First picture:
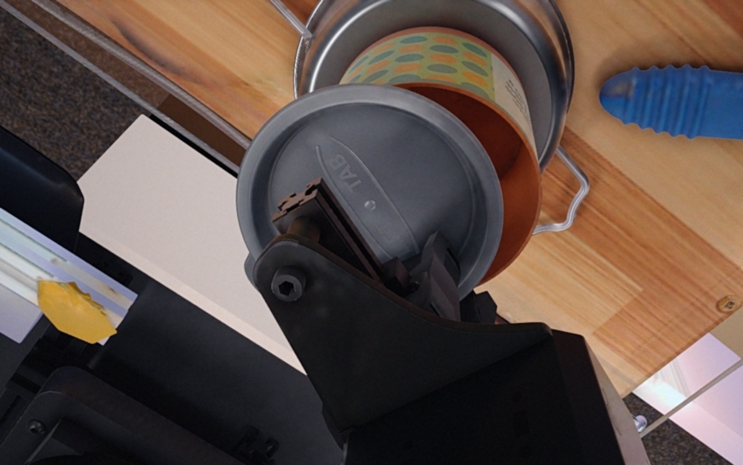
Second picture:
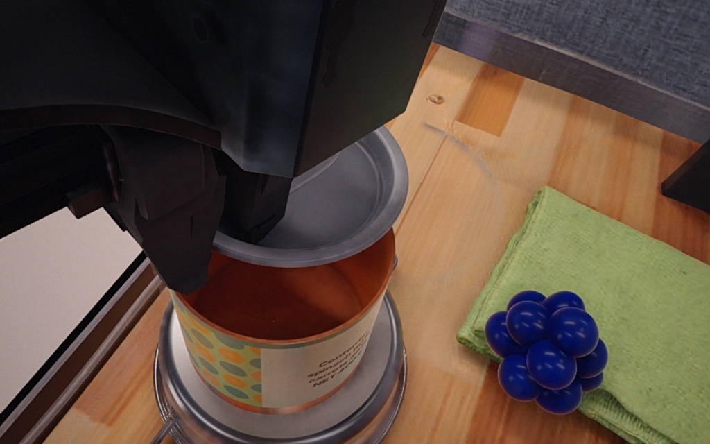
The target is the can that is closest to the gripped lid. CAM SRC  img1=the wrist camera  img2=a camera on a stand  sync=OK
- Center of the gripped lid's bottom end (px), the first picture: [370, 204]
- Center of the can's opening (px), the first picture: [419, 198]
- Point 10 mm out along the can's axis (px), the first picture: [418, 216]
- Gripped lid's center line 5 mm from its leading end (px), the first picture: [367, 213]
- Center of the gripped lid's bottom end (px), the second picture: [285, 178]
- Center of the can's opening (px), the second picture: [281, 235]
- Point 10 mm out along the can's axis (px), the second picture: [282, 213]
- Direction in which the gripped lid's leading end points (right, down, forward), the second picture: [-0.15, 0.63, 0.76]
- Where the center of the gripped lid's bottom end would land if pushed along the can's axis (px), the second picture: [284, 200]
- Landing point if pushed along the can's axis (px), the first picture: [373, 187]

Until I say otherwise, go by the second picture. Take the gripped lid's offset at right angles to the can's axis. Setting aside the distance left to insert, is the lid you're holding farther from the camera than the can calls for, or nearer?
Farther

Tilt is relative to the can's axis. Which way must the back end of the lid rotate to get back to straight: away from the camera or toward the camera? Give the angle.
Toward the camera, 3°

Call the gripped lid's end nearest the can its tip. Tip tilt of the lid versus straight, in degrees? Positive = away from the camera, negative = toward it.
-3°
